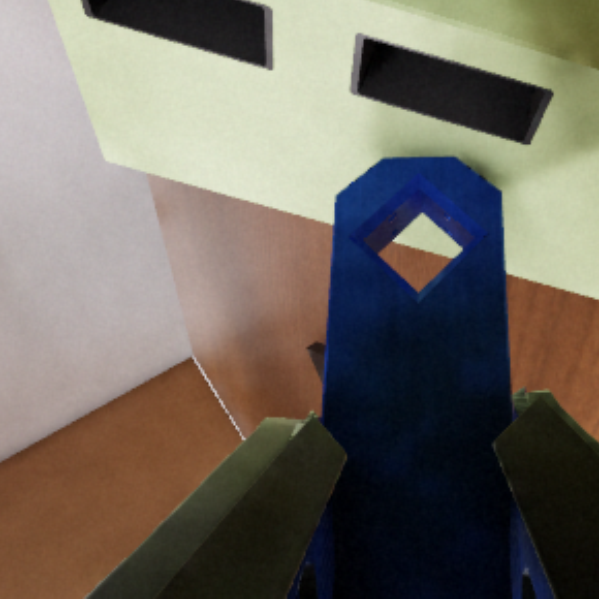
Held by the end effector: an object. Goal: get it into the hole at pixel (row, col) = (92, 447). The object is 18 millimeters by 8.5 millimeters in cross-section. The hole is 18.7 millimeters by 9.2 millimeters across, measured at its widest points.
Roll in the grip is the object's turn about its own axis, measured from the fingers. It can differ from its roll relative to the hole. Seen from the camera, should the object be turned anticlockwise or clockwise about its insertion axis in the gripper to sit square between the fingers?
Clockwise

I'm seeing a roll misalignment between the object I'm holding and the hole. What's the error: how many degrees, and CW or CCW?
10° CCW

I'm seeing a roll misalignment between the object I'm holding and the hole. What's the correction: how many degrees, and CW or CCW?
10° CW

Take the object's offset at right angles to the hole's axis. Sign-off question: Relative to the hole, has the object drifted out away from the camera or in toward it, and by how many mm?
Out away from the camera, 13.0 mm

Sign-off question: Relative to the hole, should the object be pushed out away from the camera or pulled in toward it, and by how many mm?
In toward the camera, 13.0 mm

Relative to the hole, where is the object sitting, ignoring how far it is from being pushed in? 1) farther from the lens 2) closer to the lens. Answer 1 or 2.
1

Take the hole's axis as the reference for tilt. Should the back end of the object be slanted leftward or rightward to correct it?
It should be slanted leftward.

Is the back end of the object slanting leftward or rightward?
It slants rightward.

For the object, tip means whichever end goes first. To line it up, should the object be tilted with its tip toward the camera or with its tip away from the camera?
Tilt it 4° with its tip away from the camera.

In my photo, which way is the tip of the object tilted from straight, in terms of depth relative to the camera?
Toward the camera
